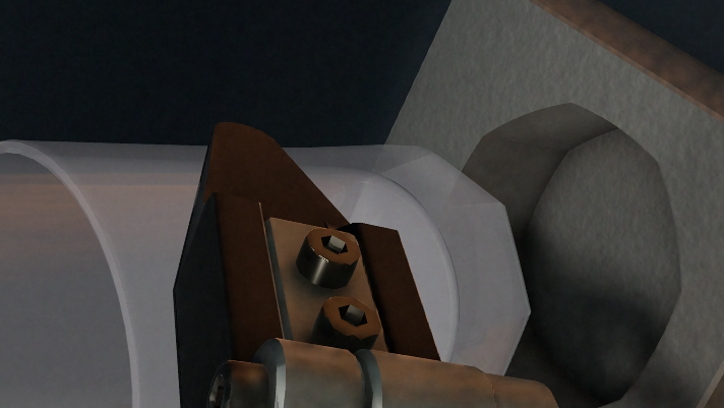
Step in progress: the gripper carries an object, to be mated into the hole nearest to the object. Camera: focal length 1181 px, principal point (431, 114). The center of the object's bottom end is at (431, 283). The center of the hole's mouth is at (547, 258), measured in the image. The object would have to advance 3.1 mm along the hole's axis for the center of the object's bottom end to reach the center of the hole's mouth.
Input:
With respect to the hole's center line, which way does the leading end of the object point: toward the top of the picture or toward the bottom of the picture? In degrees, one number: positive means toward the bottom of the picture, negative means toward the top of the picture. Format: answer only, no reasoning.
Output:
-9
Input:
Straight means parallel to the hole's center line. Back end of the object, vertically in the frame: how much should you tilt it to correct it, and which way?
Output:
9°, up
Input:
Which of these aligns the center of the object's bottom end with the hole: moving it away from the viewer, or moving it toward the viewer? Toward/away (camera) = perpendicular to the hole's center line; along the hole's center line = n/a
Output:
Toward
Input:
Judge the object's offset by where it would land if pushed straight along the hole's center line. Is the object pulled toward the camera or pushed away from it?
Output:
pushed
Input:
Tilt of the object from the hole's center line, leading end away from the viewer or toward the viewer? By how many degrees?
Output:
Away, 1 degree
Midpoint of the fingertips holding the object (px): (176, 271)
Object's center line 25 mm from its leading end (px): (310, 306)
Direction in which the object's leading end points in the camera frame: [0.68, -0.03, 0.73]
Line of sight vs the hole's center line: 39 degrees
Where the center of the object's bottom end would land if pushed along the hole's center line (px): (444, 283)
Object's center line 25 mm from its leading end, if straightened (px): (309, 277)
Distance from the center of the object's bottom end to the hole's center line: 21 mm
